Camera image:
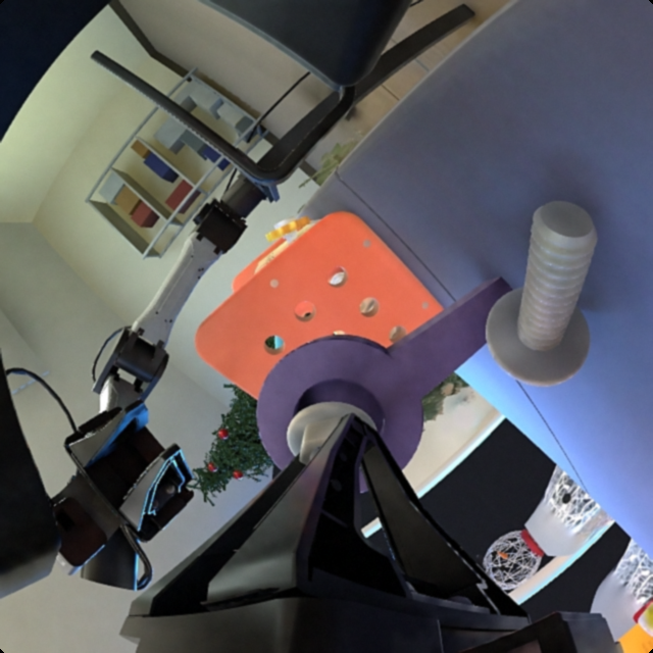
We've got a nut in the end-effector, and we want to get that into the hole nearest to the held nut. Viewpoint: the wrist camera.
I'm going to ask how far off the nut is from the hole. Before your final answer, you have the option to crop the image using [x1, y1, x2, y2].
[280, 340, 440, 500]
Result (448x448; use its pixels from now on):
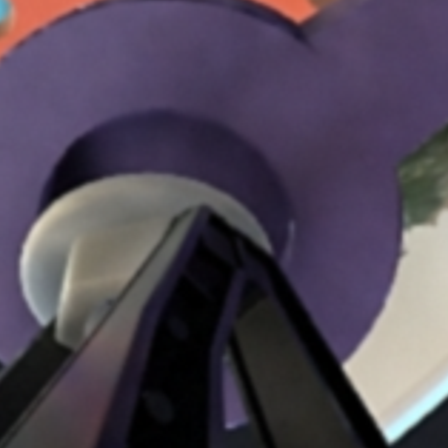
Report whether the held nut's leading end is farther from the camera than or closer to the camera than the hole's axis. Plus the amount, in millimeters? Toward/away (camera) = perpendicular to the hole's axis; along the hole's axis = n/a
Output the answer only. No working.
Farther, 2 mm
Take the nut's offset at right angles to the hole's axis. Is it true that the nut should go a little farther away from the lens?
No
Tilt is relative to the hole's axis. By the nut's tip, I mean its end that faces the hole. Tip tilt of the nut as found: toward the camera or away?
As found, the tip is tilted 18° toward the camera.
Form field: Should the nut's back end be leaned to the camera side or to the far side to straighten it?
The back end should be leaned 18° to the camera side.
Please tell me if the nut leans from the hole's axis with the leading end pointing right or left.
Left
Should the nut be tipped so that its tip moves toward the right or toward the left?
Its tip should move toward the right.
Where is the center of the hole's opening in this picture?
(163,234)
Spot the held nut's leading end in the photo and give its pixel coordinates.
(147,270)
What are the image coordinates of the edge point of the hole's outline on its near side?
(198,114)
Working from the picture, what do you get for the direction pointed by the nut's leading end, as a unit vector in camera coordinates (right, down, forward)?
[0.03, -0.37, 0.93]
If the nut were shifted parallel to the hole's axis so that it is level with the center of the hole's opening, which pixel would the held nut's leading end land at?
(154,246)
